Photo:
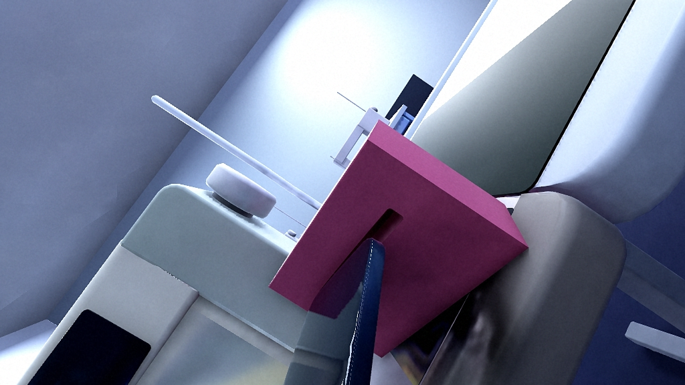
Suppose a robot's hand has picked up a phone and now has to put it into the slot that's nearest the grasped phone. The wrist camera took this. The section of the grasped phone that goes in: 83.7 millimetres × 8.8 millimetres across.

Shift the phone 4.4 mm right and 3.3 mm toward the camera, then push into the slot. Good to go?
No. Tilt the phone's back end 3.8° left and 9.0° toward the camera, pivoting on its leading end. Then make that move, and push it straight in.

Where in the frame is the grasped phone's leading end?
[344, 271]

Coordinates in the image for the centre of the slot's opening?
[355, 259]

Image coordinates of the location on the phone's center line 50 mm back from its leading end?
[322, 360]

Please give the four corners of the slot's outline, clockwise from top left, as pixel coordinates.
[388, 207], [405, 217], [329, 300], [316, 292]

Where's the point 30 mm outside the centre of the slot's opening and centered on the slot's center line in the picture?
[344, 296]

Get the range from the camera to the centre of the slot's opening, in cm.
17.8 cm

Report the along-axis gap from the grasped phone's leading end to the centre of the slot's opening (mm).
9.4 mm

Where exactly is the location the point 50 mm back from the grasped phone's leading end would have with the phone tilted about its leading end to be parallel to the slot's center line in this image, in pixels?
[317, 349]

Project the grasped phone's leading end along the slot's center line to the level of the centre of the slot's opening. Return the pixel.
[347, 261]
